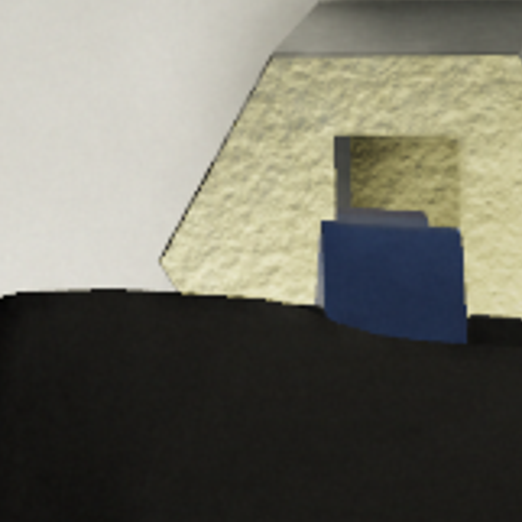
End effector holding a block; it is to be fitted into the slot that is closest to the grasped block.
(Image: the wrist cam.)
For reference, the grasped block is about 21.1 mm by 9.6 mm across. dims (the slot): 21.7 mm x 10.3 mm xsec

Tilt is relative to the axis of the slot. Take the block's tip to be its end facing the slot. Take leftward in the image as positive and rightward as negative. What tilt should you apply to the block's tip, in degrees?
-8.5°
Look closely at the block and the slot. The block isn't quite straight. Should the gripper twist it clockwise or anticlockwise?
anticlockwise
